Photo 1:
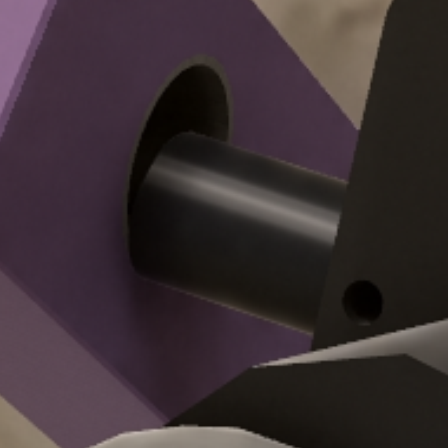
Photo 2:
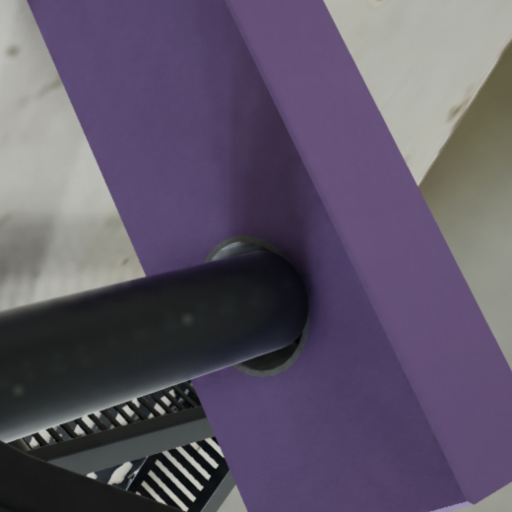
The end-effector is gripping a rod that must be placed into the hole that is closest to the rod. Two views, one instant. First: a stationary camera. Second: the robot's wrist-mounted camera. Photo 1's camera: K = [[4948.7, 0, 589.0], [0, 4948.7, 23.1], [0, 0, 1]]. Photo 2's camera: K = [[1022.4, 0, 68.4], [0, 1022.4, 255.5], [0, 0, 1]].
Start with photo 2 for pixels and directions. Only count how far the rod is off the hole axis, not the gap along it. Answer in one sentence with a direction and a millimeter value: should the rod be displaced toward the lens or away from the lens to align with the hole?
It should be displaced 4.9 mm away from the lens.
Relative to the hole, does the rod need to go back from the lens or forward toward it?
Back from the lens, 4.9 mm.
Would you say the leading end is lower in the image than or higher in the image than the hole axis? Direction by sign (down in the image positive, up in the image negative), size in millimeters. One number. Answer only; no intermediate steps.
-0.3
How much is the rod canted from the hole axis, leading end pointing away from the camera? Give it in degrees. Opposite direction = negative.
+3
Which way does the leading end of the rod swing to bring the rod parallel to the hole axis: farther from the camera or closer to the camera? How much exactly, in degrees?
3 degrees closer
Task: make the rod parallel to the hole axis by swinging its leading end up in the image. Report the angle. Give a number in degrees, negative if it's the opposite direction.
0
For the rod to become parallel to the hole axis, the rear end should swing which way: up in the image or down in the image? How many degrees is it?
0 degrees
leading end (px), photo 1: (168, 205)
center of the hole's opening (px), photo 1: (178, 165)
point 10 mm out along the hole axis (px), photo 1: (257, 186)
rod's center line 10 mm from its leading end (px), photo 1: (245, 230)
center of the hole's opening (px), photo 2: (250, 306)
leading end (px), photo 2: (267, 299)
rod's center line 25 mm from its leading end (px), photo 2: (171, 327)
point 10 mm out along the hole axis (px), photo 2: (212, 317)
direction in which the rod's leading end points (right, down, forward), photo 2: [0.73, -0.14, 0.67]
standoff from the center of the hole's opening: 0.8 mm
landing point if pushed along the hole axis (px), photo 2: (270, 298)
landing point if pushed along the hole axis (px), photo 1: (161, 203)
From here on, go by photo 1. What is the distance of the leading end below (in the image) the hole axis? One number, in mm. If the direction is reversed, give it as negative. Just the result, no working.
+4.6
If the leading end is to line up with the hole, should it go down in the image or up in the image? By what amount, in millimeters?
4.6 mm up
